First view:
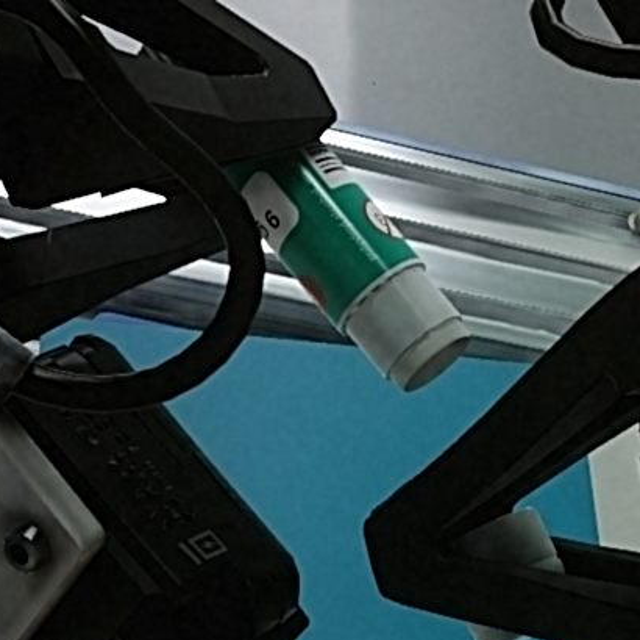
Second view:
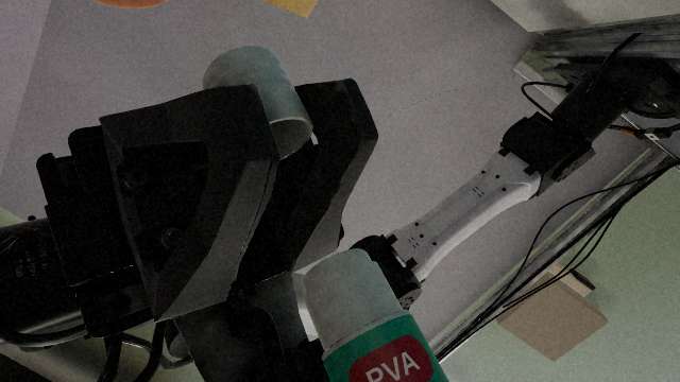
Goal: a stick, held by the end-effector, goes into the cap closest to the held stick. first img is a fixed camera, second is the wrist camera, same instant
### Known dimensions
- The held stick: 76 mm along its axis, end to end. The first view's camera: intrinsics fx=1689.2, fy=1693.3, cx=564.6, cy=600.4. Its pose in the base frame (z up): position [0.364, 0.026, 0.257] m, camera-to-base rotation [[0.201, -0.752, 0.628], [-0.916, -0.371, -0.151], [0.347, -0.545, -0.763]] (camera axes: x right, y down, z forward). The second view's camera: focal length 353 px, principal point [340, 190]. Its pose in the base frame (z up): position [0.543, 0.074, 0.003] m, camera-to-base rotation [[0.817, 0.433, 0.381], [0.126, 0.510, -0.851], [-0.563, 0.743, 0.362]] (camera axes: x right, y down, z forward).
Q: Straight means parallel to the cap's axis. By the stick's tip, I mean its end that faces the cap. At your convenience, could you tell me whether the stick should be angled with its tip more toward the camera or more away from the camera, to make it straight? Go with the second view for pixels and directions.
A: Toward

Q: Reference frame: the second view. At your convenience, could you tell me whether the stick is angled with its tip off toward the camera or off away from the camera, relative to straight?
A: Away

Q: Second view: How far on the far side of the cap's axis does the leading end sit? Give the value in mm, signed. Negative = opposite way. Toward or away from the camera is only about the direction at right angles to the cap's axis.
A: 5.1

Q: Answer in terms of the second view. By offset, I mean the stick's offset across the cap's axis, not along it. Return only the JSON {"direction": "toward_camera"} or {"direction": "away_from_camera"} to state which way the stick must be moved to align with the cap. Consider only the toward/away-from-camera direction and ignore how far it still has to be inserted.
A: {"direction": "toward_camera"}
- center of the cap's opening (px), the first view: [484, 531]
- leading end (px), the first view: [438, 365]
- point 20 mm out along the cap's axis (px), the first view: [436, 429]
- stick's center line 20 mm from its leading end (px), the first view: [367, 279]
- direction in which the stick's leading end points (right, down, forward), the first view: [0.64, 0.77, -0.06]
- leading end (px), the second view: [334, 266]
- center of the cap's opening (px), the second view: [274, 143]
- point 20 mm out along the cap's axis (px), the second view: [310, 221]
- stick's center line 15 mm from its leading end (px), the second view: [365, 332]
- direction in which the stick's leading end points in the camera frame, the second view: [-0.42, -0.76, 0.49]
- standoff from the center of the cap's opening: 30.2 mm
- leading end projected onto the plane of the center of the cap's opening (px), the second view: [279, 151]
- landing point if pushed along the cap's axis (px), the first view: [511, 519]

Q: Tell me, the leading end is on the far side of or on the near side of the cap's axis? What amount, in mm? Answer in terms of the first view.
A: far side, 0.2 mm
